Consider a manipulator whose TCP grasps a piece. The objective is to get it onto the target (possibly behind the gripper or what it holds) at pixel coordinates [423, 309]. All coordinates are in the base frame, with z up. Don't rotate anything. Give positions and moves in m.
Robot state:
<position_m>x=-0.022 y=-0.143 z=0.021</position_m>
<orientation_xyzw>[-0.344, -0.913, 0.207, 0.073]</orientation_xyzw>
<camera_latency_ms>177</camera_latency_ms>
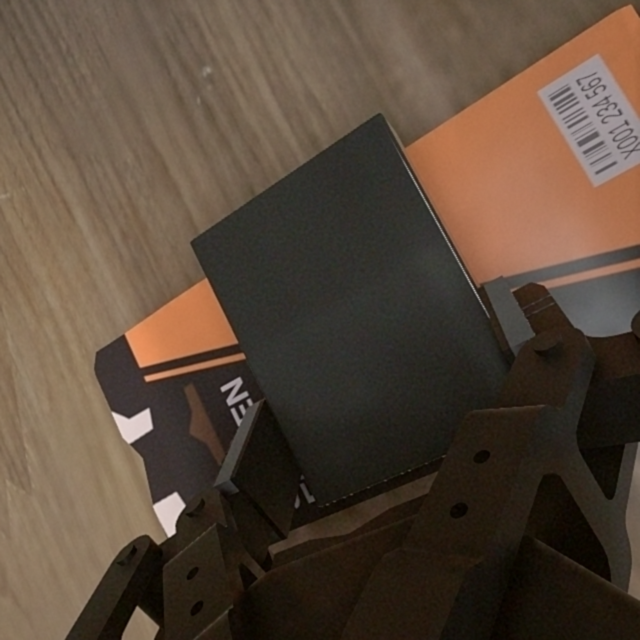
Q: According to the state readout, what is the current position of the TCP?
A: x=-0.022 y=-0.143 z=0.021
